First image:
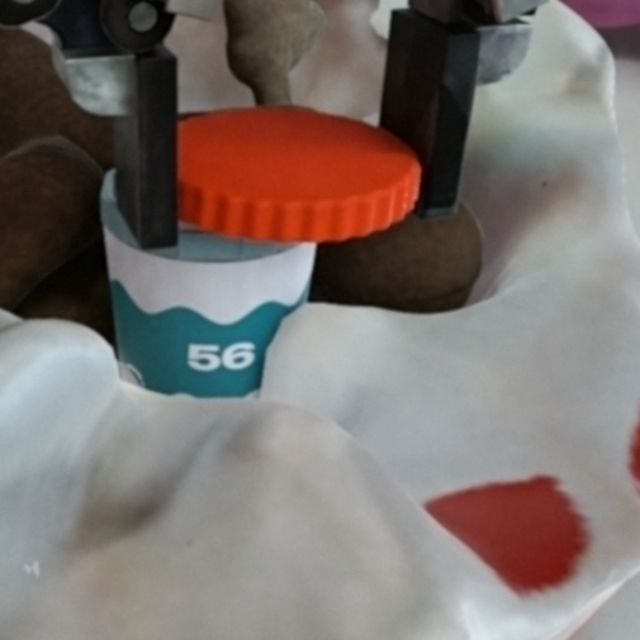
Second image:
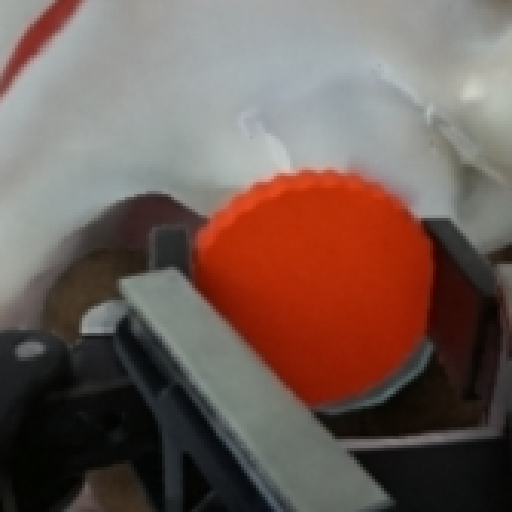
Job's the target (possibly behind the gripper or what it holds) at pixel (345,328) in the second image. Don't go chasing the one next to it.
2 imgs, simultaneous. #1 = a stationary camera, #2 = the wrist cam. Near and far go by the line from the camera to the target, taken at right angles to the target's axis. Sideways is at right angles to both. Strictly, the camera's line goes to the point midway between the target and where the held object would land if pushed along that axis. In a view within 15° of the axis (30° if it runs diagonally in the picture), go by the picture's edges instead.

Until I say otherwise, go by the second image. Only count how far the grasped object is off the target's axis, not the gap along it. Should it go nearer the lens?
No

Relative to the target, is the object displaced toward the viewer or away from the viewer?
Toward the viewer

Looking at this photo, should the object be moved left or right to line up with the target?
It should be moved right.

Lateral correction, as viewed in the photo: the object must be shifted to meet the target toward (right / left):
Right
